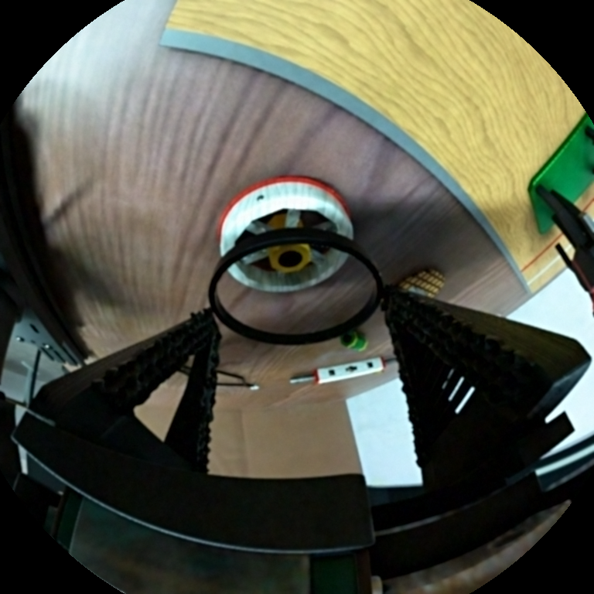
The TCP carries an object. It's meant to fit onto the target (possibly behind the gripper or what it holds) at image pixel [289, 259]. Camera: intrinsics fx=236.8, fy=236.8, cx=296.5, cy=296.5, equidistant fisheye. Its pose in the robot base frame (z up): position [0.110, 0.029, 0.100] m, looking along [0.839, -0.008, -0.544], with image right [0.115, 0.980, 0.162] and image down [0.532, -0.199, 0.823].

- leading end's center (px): (295, 296)

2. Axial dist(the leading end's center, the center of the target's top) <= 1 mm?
no

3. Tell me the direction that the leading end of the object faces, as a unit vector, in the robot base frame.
[0.08, 0.11, -0.99]

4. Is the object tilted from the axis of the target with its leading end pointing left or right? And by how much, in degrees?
right, 6.3 degrees
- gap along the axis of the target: 21 mm

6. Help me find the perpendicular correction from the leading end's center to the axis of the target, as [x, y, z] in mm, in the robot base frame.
[-0.3, 0.6, 0.0]
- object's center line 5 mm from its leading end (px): (296, 305)

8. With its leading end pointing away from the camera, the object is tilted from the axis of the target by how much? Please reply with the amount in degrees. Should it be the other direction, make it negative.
+4.4

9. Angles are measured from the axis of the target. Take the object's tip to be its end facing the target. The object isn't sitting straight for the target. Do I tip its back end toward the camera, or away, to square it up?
Away
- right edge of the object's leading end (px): (378, 287)
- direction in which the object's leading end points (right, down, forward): [-0.04, -0.80, 0.60]
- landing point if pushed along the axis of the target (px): (288, 260)
